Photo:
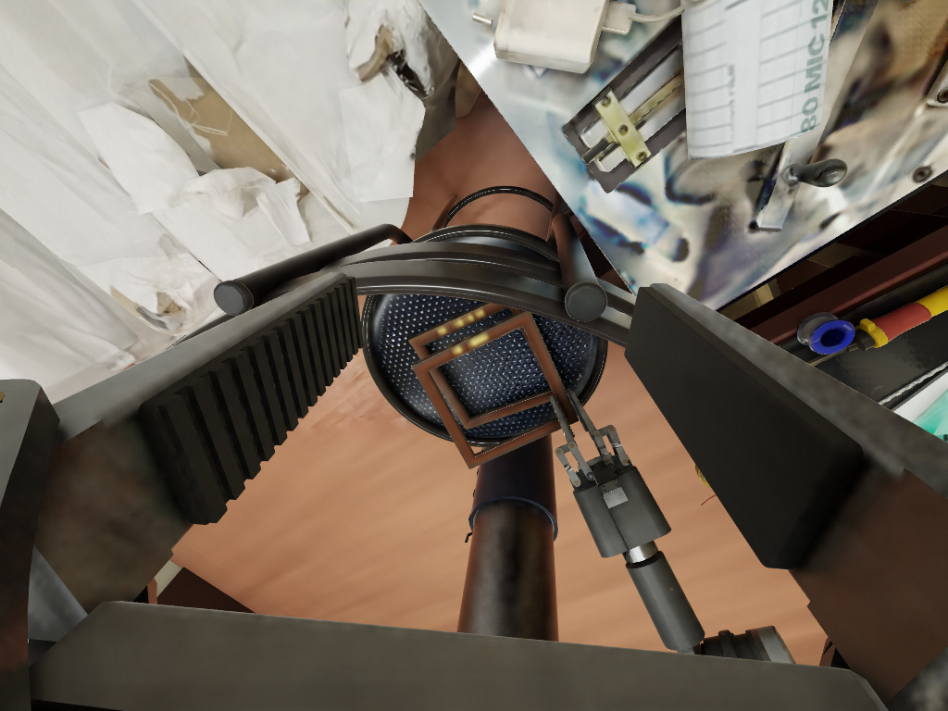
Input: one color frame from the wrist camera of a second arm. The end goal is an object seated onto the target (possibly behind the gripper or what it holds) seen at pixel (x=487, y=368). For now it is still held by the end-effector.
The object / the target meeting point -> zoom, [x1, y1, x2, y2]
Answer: [280, 170, 630, 520]
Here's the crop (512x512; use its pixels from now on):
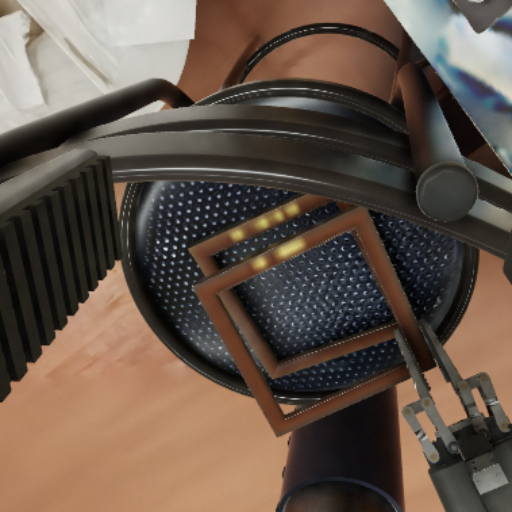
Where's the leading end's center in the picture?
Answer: (317, 322)
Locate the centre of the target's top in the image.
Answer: (303, 289)
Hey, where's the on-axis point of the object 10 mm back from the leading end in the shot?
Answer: (317, 326)
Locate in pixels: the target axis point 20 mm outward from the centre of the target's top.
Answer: (301, 299)
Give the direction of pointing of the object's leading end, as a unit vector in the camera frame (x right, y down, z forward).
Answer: [-0.03, -0.27, 0.96]
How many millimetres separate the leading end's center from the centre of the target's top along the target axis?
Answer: Unclear from this far: probably 12 to 68 mm. A closer look would help.
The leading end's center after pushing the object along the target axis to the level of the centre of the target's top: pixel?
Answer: (319, 304)
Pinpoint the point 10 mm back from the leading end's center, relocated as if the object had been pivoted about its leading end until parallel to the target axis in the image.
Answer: (316, 328)
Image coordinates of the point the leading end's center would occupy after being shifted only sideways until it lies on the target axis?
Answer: (300, 307)
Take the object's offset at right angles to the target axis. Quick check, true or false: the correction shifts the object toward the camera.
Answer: True
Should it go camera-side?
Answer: Yes.
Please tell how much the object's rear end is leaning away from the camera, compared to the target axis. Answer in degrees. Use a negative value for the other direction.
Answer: -13
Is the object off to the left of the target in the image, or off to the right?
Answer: It's off to the right.
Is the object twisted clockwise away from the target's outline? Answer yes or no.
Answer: Yes
